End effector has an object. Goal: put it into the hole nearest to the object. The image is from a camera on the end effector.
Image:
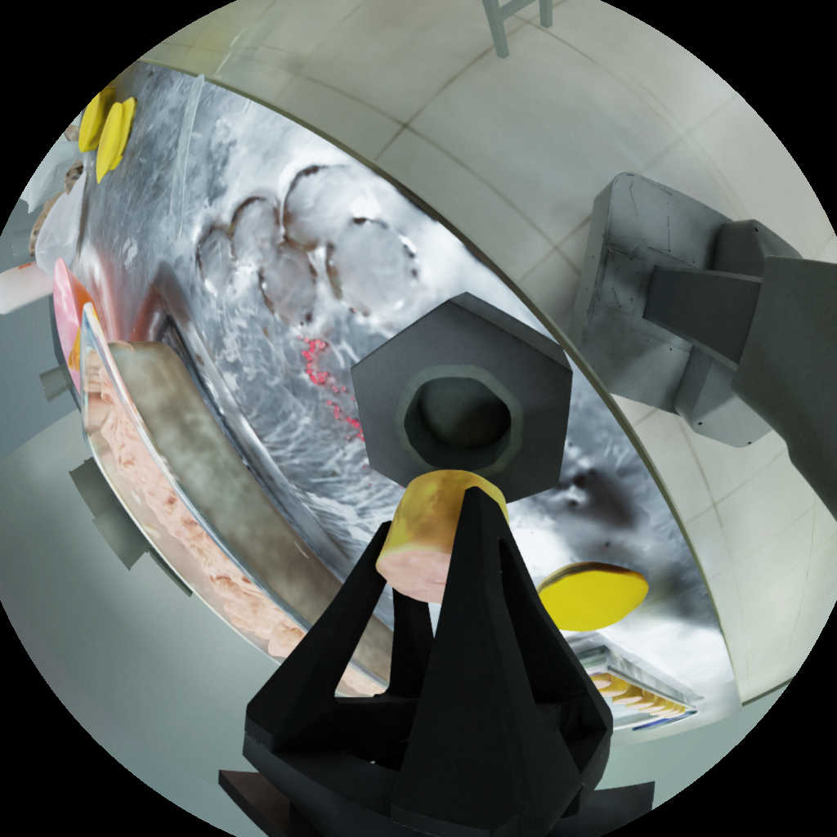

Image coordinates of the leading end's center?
(454, 501)
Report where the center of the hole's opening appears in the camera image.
(456, 428)
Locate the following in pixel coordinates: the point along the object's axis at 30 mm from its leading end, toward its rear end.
(441, 577)
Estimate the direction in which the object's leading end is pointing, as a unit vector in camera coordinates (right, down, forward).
[0.20, -0.57, 0.80]
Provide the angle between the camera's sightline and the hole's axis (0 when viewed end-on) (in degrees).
31 degrees
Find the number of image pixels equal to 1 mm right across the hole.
2.8
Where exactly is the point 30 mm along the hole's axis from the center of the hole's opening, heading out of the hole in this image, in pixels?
(432, 480)
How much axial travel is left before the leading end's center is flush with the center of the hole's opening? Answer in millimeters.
14.7 mm
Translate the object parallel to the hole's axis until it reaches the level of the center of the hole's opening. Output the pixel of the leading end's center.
(463, 476)
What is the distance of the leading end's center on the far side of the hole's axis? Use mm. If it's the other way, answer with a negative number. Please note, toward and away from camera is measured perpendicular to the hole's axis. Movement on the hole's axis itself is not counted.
18.8
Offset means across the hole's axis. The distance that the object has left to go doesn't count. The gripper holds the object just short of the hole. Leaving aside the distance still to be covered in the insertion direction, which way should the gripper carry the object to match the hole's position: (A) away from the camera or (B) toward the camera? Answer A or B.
B
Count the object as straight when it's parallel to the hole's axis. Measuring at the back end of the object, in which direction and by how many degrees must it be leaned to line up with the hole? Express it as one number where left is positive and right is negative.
+8°
